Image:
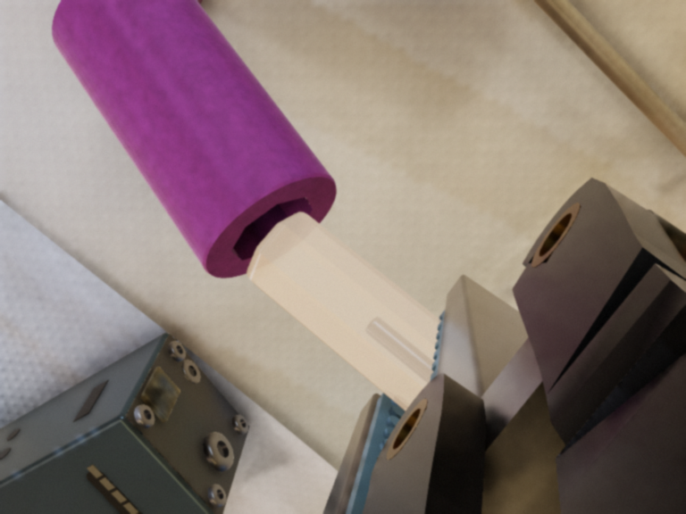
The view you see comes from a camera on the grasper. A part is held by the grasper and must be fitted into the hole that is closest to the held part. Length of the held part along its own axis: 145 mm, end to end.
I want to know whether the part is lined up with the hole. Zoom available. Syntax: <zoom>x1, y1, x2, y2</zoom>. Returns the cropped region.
<zoom>60, 60, 410, 410</zoom>
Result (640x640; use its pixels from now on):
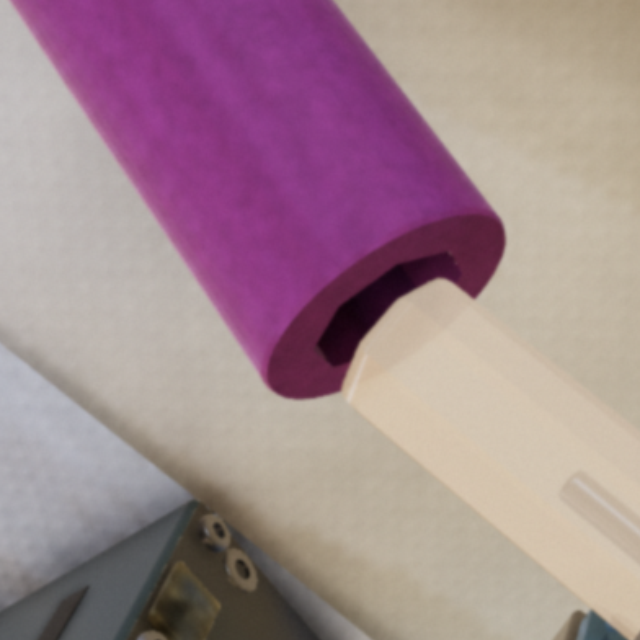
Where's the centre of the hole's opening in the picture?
[389, 310]
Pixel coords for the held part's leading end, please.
[391, 337]
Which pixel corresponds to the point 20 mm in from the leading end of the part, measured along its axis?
[551, 469]
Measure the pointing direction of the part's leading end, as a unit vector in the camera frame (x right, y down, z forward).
[-0.75, -0.60, 0.25]
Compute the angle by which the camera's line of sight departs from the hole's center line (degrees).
68
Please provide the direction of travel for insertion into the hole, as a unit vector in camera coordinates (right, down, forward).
[-0.57, -0.77, 0.31]
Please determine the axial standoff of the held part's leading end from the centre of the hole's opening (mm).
7
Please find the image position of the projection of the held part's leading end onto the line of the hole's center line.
[424, 359]
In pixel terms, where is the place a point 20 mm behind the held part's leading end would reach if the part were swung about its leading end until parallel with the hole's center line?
[510, 505]
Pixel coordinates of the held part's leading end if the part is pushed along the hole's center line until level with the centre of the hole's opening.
[354, 285]
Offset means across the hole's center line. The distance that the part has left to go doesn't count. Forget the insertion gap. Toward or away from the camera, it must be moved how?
Away from the camera
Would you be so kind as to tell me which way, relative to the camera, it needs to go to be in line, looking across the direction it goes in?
Away from the camera
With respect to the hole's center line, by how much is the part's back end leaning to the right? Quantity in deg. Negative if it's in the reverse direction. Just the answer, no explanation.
+14
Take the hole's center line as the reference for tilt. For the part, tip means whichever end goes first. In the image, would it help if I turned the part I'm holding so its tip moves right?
Yes
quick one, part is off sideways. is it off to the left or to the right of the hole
to the left
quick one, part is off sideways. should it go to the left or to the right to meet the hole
to the right
